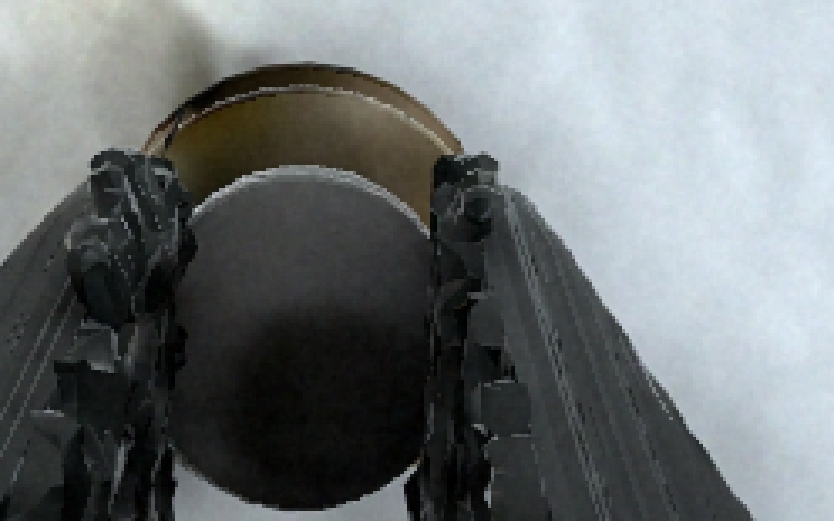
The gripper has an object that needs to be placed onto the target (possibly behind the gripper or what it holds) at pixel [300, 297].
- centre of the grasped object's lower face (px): (302, 325)
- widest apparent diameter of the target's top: 420 px
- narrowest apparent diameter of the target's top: 412 px
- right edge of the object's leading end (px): (460, 331)
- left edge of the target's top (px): (90, 289)
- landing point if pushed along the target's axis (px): (303, 294)
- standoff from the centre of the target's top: 5 mm
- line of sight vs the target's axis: 17°
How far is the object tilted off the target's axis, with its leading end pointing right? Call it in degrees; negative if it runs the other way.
+1
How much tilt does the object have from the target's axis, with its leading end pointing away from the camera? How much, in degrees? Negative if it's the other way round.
+7
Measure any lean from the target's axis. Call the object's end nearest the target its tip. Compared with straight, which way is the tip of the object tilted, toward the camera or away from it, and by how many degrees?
Away from the camera, 7°
